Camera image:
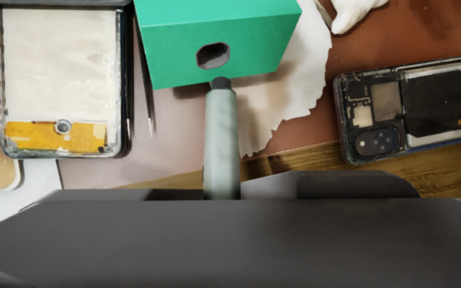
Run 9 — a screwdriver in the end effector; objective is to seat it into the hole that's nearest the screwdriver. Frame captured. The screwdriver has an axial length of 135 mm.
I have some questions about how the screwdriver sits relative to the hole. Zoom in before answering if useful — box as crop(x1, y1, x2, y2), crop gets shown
crop(140, 0, 350, 210)
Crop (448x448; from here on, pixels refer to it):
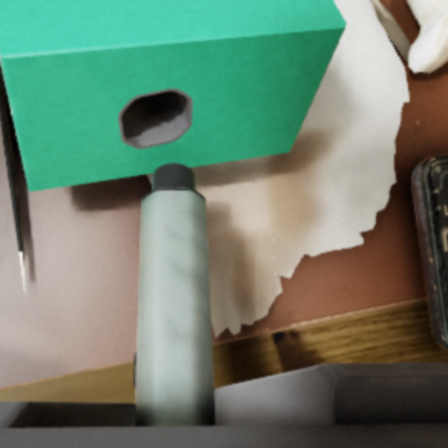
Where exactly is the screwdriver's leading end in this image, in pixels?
(173,175)
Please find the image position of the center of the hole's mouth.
(156,120)
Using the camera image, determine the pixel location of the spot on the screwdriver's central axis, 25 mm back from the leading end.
(174,252)
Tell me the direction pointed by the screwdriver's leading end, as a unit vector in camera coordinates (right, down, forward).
[-0.02, -0.87, 0.49]
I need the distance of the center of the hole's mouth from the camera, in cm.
15.0 cm
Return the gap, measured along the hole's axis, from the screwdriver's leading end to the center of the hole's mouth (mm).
11.8
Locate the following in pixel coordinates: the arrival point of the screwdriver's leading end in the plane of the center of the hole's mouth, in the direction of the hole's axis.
(161,142)
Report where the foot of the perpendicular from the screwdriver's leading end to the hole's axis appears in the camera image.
(168,155)
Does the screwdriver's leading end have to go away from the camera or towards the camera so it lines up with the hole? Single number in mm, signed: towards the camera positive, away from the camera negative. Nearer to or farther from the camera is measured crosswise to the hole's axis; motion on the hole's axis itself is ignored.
9.0
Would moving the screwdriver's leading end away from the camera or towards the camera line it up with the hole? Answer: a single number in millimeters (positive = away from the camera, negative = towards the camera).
-9.0
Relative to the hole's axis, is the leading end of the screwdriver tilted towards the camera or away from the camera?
away
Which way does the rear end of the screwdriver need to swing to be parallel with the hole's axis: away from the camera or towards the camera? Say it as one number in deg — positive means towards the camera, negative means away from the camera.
-9
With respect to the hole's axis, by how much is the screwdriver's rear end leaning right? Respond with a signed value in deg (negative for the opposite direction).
-14
